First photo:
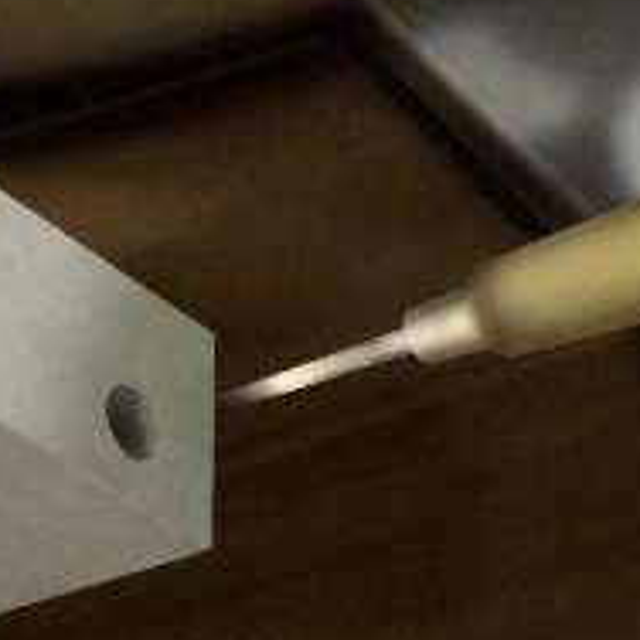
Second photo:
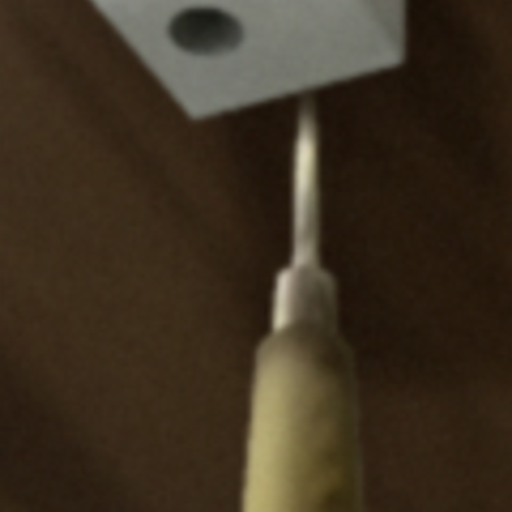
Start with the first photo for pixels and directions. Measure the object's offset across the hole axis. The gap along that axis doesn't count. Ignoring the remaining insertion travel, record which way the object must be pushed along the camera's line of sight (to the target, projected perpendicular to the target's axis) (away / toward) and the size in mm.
Toward, 8.9 mm
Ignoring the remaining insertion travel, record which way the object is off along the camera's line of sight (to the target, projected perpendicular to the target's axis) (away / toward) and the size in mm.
Away, 8.9 mm
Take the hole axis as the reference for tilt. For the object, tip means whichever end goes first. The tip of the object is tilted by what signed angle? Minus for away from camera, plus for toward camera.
+2°
